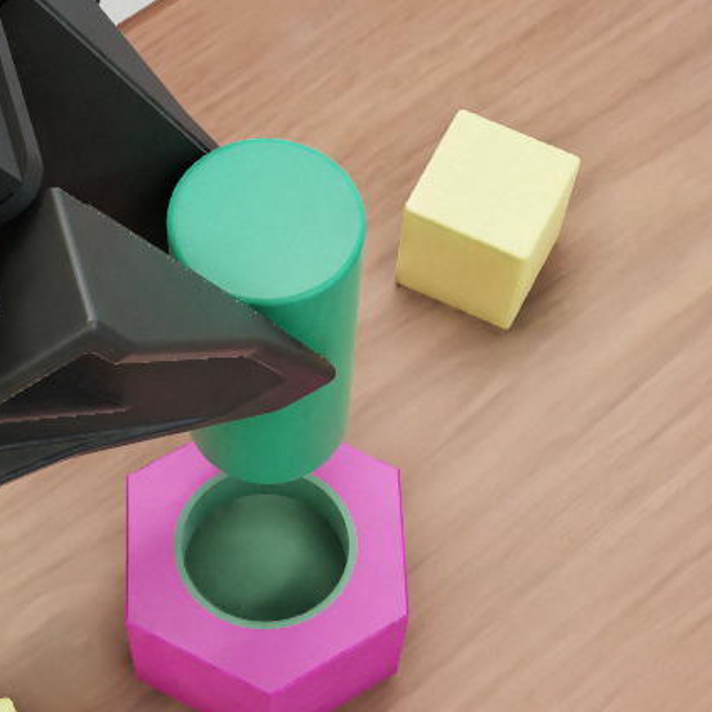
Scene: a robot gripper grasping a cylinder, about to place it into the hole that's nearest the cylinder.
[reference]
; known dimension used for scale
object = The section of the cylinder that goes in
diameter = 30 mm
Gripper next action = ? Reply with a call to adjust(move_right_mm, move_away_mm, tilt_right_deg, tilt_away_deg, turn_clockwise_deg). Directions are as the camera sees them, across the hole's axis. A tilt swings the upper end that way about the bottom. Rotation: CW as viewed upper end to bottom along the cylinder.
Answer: adjust(-0.2, -15.8, -1, 0, 0)
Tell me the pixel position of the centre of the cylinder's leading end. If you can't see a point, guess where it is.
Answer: [267, 412]
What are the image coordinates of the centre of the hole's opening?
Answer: [265, 543]
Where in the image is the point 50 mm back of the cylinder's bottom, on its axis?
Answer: [272, 257]
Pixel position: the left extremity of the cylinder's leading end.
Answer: [185, 411]
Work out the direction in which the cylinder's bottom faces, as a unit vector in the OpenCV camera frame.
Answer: [0.00, 0.39, 0.92]
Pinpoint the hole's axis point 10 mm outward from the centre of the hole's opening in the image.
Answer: [265, 522]
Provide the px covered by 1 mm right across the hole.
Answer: 5.2
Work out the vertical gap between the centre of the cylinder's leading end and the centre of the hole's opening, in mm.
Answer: 23.5 mm
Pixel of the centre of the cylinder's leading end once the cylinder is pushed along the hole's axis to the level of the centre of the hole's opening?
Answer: [266, 470]
